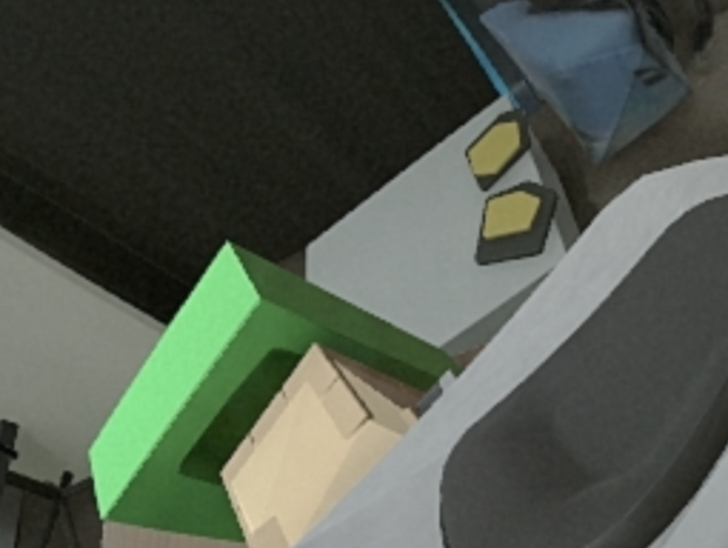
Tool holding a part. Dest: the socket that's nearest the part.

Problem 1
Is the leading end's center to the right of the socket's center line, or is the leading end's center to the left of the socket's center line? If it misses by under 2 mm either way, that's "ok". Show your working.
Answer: Leading end at (329, 433), socket at (288, 434)
Gap along the axis ≈ 7.7 mm
Pushed straight in, it lands at (320, 418)
Its miss has a component of 36.0 px right
Scale that way ≈ 2.93 px/mm
Offset = 36.0 / 2.93 = 12.3 mm
Answer: right
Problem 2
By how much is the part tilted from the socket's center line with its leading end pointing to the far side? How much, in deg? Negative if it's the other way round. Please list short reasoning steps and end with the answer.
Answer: If it were straight, the part would be seen about 53° from end-on
It's seen about 47° from end-on
Its back end leans 53 - 47 = 6° to the near side, so its leading end points to the far side
Answer: 6
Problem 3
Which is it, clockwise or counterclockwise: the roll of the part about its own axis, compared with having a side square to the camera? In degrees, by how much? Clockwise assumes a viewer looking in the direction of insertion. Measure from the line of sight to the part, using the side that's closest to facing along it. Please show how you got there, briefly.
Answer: Across its leading end, its midline runs from (284, 490) to (377, 370)
Square to the camera, that would run from (259, 475) to (398, 391)
So it's rolled about 29° counterclockwise
Answer: 29° counterclockwise
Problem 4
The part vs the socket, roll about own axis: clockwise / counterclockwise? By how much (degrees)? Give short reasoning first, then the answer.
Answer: Across its leading end, its midline runs from (284, 490) to (377, 370)
Matched to the socket, that would run from (284, 490) to (377, 370)
So it's rolled about 0°
Answer: 0°
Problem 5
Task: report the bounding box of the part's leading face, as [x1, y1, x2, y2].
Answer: [219, 341, 430, 504]
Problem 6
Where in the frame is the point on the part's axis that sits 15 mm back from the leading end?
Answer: (347, 462)
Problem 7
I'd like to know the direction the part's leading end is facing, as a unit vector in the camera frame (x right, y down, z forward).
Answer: [-0.38, -0.44, 0.81]
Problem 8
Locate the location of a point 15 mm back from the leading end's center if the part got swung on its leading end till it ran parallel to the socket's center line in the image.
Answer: (348, 465)
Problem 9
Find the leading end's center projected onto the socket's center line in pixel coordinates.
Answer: (296, 450)
